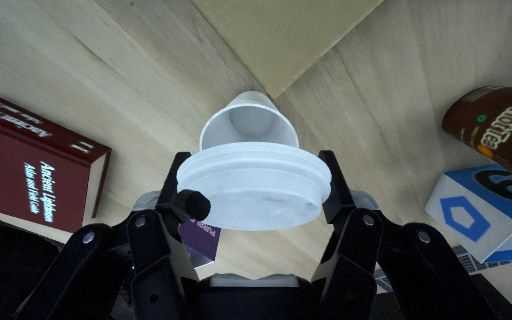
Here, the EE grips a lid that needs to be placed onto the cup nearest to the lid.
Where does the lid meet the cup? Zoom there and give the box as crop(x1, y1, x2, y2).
crop(160, 40, 370, 250)
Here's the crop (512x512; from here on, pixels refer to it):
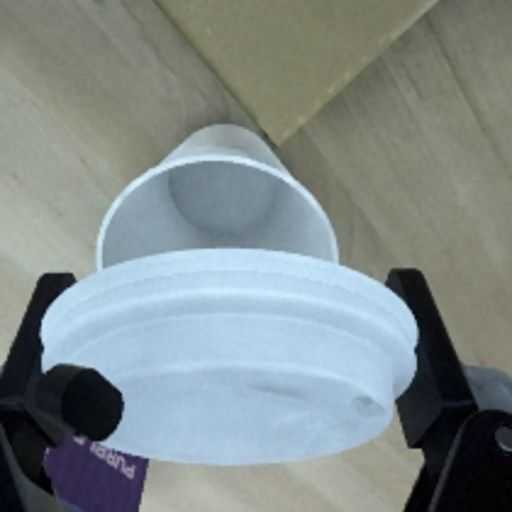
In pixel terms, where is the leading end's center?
(229, 364)
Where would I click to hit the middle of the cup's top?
(217, 276)
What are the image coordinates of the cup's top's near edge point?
(222, 153)
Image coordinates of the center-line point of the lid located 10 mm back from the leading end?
(229, 406)
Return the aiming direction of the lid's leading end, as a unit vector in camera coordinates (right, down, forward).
[0.00, -0.82, 0.57]
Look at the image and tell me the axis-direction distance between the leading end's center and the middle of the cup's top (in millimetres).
40
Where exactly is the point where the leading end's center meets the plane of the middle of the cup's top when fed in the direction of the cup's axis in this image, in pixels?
(231, 276)
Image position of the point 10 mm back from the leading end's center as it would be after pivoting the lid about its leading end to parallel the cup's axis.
(229, 397)
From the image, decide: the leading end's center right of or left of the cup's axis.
Right
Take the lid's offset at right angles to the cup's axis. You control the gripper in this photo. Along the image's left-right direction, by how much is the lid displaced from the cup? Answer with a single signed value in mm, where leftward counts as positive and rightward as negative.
-5 mm
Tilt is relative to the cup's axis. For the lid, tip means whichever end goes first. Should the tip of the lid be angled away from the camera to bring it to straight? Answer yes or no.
yes
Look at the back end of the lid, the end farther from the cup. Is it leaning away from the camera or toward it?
Away
